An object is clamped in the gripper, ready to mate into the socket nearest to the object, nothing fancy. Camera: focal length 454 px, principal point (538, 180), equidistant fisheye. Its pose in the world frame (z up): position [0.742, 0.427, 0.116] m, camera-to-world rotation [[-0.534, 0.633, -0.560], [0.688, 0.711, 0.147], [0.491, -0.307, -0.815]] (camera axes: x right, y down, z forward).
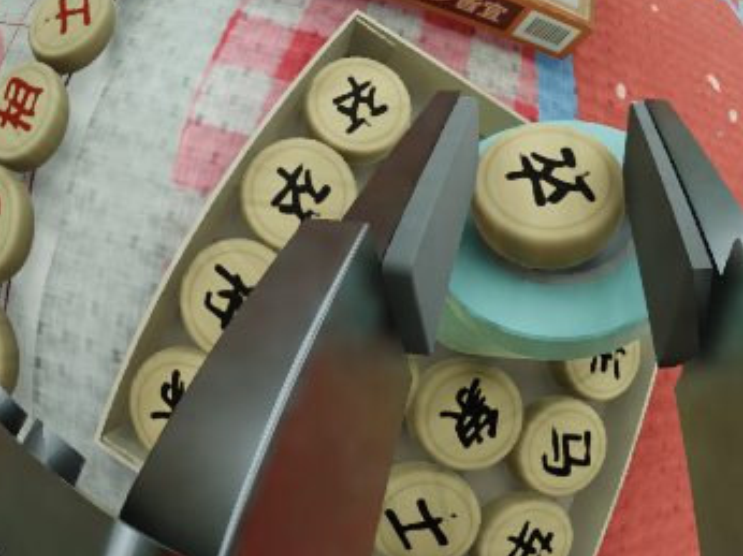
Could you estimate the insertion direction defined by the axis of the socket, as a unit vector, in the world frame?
[0.00, 0.62, -0.78]

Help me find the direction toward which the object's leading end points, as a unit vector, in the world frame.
[-0.03, 0.54, -0.84]

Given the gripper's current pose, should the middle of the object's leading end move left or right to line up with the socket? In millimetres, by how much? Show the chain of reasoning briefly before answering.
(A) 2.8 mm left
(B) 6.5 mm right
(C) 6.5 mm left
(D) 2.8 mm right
Leading end at (547, 210), socket at (561, 208)
Gap along the axis ≈ 1.5 mm
Pushed straight in, it lands at (547, 215)
Its miss has a component of 14.4 px left
Scale that way ≈ 5.07 px/mm
Offset = 14.4 / 5.07 = 2.8 mm
=> D

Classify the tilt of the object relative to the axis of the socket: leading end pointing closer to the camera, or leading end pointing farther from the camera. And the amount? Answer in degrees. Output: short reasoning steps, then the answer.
If it were straight, the object would be seen about 39° from end-on
It's seen about 35° from end-on
Its tail end leans 39 - 35 = 4° closer to the camera, so its leading end points farther from the camera
=> Farther, 4°

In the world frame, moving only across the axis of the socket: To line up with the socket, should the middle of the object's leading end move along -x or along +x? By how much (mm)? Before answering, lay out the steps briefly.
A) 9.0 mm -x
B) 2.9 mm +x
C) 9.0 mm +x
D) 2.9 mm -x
Move right ≈ 2.8 mm, along [-0.53, 0.66, 0.53]
Move farther from the camera ≈ 1.7 mm, along [-0.85, -0.42, -0.33]
x: 2.8 × -0.53 + 1.7 × -0.85 = -2.9 mm
=> D

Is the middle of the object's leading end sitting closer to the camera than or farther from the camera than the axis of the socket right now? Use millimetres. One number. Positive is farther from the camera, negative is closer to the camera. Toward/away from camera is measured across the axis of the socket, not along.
-1.7

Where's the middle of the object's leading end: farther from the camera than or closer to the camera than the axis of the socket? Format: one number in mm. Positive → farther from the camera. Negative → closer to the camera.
-1.7

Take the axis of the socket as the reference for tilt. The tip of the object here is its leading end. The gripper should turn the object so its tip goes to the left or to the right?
So the tip goes to the right.

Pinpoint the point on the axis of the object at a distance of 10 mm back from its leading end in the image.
(549, 178)

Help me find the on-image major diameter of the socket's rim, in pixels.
153 px

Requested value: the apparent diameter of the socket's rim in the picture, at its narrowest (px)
118 px

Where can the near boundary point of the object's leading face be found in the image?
(547, 273)

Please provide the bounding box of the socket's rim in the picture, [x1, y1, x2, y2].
[485, 155, 637, 274]

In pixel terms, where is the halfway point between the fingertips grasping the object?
(551, 135)

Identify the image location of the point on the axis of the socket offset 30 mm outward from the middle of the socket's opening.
(559, 82)

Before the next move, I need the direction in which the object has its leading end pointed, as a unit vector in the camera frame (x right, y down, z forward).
[-0.02, 0.63, 0.78]

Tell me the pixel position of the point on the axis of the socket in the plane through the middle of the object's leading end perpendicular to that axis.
(561, 203)

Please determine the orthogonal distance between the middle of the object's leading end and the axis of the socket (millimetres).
3.3 mm

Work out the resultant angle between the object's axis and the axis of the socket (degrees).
6°
